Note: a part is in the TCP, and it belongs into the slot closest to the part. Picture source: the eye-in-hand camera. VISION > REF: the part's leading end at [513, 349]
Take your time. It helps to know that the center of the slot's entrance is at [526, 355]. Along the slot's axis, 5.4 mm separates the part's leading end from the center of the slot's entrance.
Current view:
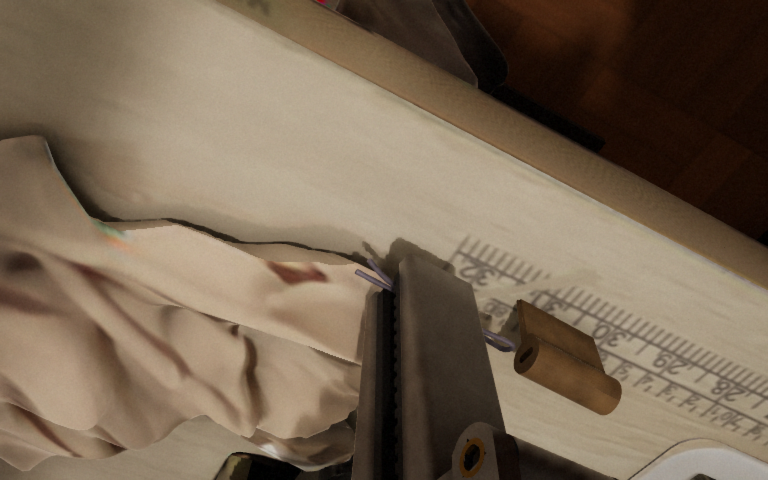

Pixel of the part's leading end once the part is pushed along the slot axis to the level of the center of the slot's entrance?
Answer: [528, 357]

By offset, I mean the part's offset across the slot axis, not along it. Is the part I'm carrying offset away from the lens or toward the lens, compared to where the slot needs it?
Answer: It's offset toward the lens.

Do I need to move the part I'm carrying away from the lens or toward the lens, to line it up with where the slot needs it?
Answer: I need to move it away from the lens.

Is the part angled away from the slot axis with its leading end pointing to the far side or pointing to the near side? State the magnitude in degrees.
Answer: 1° to the near side

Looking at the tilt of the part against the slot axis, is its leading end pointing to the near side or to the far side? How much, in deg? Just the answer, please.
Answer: 1° to the near side

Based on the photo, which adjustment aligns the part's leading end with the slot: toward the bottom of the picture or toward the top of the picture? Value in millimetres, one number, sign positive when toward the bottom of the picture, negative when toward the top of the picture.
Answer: -0.3

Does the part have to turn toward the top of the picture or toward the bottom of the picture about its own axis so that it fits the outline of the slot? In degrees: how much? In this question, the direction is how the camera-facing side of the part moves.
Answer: 8° up

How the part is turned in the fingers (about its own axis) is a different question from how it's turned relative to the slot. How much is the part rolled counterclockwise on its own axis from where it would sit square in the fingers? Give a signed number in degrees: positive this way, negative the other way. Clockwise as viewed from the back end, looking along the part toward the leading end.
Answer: -6
